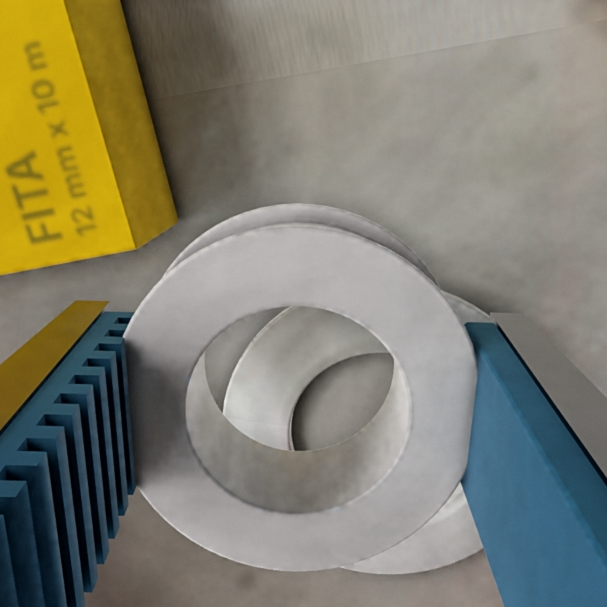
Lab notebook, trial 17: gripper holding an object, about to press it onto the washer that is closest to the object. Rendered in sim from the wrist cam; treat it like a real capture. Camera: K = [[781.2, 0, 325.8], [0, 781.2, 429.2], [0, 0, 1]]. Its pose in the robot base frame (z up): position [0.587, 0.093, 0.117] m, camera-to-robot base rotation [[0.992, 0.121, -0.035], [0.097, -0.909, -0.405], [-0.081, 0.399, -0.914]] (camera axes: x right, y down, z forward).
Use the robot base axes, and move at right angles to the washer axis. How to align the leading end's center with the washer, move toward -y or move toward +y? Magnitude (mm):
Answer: 21.0 mm -y

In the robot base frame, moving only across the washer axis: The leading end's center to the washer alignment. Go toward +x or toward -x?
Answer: +x

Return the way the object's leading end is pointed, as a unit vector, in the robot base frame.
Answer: [-0.10, -0.01, -1.00]

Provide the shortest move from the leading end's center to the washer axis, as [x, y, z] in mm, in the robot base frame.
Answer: [12.1, -21.0, 0.0]

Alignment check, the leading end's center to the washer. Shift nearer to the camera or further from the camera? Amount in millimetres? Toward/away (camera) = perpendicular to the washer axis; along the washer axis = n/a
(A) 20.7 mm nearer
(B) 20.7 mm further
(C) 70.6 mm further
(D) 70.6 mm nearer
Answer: B

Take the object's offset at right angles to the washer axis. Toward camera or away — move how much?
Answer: 20.7 mm away from the camera.

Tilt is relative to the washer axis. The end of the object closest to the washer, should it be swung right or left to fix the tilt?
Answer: It should be swung right.

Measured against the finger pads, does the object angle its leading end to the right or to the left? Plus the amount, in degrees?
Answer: 0 deg

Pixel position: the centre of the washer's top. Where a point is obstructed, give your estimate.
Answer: [383, 442]

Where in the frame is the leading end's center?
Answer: [299, 364]

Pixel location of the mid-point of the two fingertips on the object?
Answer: [299, 383]

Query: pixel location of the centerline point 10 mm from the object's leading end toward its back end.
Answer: [298, 396]

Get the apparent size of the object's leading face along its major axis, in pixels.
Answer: 314

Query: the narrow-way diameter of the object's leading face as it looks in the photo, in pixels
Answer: 297

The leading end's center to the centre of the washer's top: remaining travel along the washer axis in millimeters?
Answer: 27.5 mm

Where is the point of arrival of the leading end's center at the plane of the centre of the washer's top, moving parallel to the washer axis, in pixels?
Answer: [320, 305]

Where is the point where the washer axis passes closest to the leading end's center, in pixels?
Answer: [380, 532]
